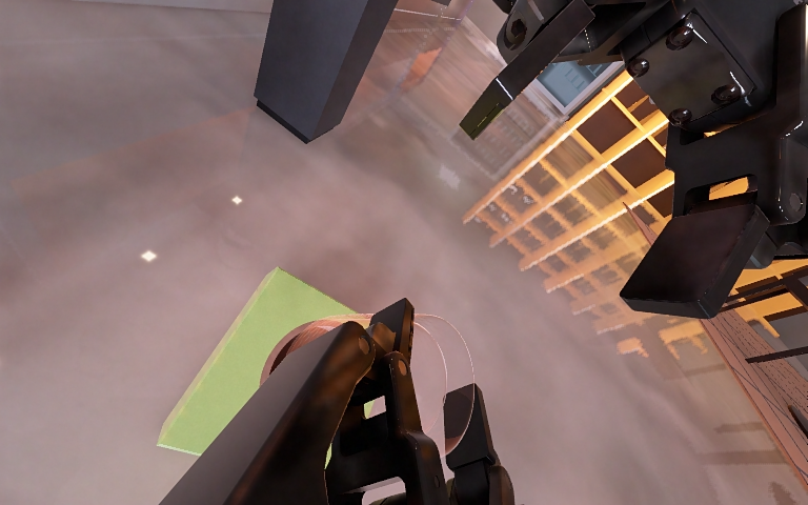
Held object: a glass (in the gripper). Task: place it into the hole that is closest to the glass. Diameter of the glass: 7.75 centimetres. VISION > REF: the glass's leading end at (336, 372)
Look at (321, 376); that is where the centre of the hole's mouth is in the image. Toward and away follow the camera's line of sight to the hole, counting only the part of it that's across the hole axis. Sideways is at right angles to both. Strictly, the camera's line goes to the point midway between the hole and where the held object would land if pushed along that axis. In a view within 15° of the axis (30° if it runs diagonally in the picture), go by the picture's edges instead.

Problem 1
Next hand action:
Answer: Swing the glass's rear end 6° down in the image and 5° toward the camera, pivoting on its leading end. Shift the glass 6.3 mm down in the image and 5.2 mm away from the camera. Then guide it straight in.
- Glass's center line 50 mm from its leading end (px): (380, 376)
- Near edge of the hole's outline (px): (274, 360)
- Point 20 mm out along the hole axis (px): (330, 380)
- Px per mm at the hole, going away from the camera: 1.2
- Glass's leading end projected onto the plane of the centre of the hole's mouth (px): (318, 366)
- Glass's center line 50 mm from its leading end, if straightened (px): (372, 383)
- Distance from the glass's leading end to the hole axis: 8.1 mm
